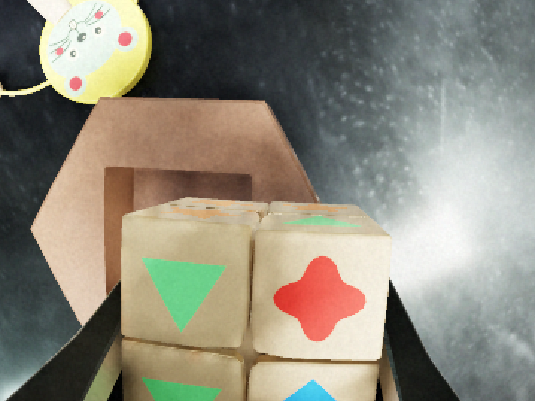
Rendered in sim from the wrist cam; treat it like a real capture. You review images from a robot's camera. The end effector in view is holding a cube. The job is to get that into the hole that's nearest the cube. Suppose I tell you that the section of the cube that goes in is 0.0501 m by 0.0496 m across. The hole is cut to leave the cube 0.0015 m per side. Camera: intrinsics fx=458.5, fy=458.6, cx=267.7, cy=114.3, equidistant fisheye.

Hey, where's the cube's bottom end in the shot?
(265, 285)
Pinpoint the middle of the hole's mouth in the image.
(174, 246)
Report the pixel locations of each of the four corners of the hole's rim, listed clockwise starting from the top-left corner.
(104, 165), (252, 173), (248, 323), (106, 307)
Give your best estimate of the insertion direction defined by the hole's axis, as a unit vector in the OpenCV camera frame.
[0.07, 0.05, 1.00]
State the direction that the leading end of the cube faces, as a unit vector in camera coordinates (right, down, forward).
[0.06, 0.09, 0.99]
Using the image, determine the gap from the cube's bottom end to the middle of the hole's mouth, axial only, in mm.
23
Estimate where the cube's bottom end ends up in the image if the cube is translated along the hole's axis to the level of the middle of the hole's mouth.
(270, 263)
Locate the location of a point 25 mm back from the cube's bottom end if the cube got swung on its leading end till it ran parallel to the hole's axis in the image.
(258, 317)
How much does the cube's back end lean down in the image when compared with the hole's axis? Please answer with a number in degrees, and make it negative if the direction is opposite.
-2.3
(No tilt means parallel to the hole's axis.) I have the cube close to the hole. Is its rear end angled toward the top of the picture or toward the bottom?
Top
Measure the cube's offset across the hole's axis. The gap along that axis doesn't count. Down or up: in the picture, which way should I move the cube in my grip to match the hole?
up
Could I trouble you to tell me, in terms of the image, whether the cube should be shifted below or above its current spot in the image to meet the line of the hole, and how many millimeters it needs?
Above, 5 mm
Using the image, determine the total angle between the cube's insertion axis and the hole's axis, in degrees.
2.3
